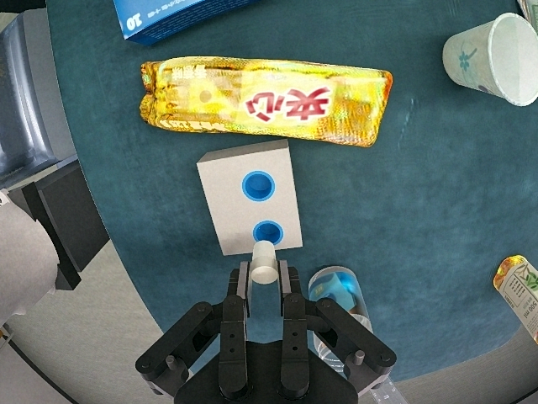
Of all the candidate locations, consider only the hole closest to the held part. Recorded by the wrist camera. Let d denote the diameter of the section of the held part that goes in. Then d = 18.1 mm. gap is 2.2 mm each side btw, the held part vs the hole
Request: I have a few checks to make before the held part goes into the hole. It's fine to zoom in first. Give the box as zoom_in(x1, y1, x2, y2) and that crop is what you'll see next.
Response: zoom_in(210, 200, 330, 320)
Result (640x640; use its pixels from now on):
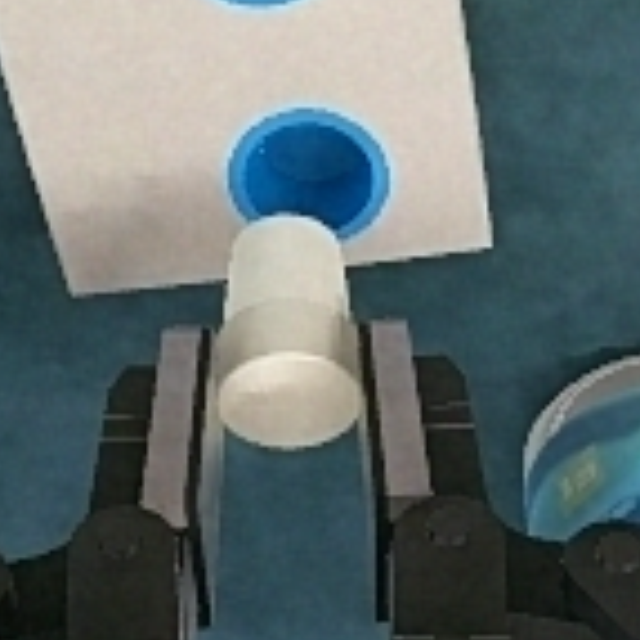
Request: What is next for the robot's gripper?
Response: Tilt the held part's rear end 5 degrees to the left and 10 degrees toward the viewer, pivoting on its leading end. Move the held part 3 mm to the right and 6 mm away from the viewer. Then slide it straight in.
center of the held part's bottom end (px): (286, 251)
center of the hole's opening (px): (308, 179)
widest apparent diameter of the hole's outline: 131 px
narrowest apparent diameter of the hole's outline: 111 px
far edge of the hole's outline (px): (303, 234)
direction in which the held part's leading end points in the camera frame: [-0.03, -0.58, 0.81]
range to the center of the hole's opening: 25.0 cm
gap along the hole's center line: 31 mm
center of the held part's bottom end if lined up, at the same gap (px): (299, 286)
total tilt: 11 degrees
